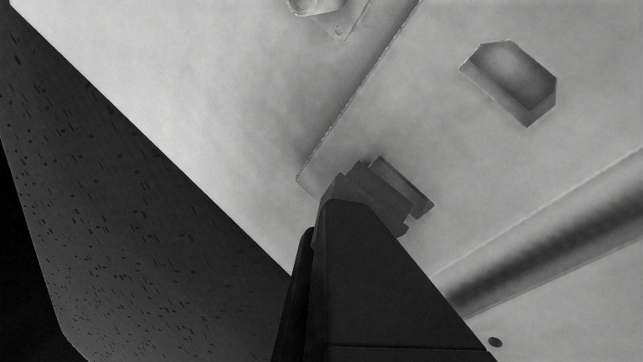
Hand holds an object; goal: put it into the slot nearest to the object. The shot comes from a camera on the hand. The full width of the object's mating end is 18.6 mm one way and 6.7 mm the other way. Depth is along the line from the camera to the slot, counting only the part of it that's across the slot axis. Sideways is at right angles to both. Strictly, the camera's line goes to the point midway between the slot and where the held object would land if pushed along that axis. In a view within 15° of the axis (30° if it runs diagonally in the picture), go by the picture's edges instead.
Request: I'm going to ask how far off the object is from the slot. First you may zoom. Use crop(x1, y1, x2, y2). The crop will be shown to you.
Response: crop(340, 130, 490, 280)
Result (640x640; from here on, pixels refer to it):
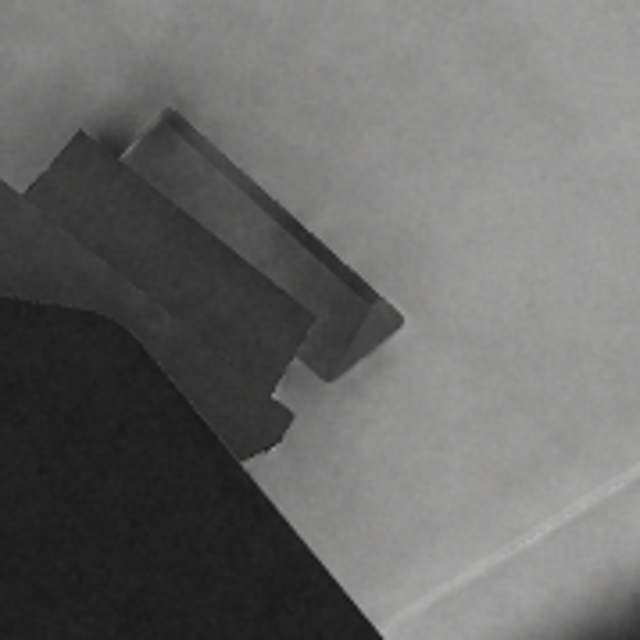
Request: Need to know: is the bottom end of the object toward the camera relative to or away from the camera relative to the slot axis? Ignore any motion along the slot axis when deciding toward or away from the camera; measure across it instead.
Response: away
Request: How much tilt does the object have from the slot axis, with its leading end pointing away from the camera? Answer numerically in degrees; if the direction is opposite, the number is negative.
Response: -6.3
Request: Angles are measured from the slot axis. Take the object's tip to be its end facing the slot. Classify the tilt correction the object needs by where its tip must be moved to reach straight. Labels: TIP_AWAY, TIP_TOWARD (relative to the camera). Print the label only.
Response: TIP_AWAY
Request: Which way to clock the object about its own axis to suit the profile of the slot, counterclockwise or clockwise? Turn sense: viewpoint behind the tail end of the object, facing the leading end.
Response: clockwise
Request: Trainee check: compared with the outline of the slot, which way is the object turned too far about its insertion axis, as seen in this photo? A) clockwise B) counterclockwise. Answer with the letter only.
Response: B
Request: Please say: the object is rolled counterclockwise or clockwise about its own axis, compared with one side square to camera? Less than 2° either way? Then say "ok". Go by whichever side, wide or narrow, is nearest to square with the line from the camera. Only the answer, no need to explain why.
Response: clockwise
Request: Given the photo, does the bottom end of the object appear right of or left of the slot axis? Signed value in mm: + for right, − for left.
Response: -4
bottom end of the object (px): (171,252)
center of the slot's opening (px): (248,247)
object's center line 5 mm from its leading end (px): (138,297)
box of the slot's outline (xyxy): [101, 105, 406, 384]
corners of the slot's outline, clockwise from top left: (168,105), (406,320), (326,384), (101,179)
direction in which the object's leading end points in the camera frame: [0.51, -0.53, 0.68]
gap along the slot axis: 2 mm
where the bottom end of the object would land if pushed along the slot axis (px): (182,239)
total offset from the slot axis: 4 mm
